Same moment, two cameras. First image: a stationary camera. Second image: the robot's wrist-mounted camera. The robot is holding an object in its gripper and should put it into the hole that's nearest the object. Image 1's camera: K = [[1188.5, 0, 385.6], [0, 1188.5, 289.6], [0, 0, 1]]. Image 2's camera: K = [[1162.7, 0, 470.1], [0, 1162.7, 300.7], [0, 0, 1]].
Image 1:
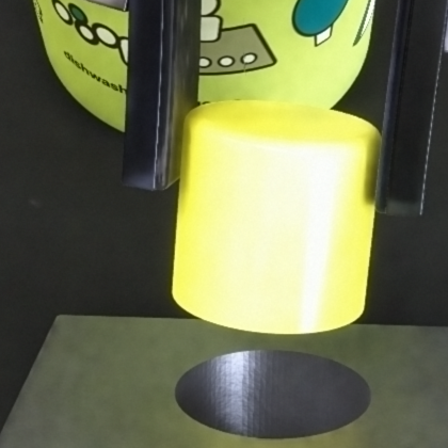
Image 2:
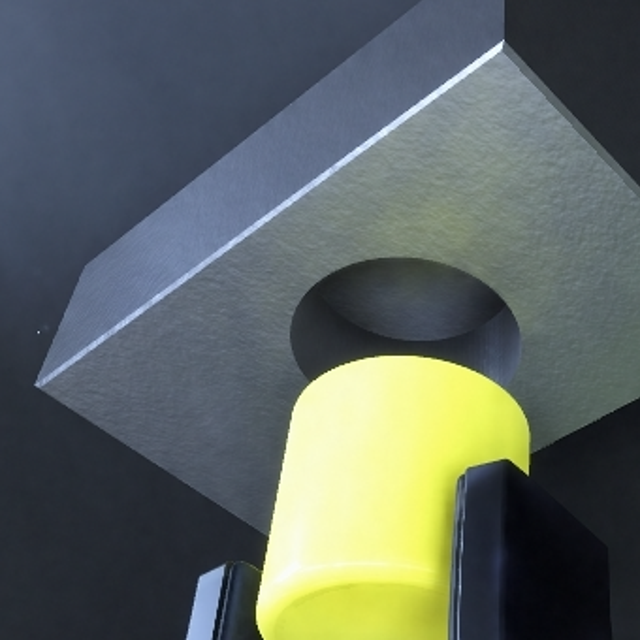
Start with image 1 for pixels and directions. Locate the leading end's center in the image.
(268, 298)
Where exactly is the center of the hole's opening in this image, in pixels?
(273, 391)
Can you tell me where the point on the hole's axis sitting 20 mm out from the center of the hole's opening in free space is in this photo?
(277, 278)
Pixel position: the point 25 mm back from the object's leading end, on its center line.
(282, 146)
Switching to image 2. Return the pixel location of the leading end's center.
(410, 433)
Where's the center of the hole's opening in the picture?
(405, 345)
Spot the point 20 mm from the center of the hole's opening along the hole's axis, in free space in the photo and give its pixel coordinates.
(394, 455)
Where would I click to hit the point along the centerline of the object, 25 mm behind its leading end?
(392, 607)
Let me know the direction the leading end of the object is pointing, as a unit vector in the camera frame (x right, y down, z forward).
[0.05, -0.72, 0.69]
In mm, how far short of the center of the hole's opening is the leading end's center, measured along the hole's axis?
16 mm
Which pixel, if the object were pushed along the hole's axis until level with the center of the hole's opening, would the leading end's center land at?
(418, 346)
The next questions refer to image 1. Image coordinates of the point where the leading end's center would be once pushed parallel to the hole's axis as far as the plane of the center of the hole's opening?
(266, 387)
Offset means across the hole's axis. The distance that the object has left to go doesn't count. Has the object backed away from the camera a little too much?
Yes
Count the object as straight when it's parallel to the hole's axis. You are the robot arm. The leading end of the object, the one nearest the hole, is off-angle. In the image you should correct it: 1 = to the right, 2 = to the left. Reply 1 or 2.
1
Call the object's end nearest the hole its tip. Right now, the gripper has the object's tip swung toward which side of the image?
Left
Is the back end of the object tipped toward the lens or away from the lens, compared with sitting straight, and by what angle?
Away from the lens, 2.2°
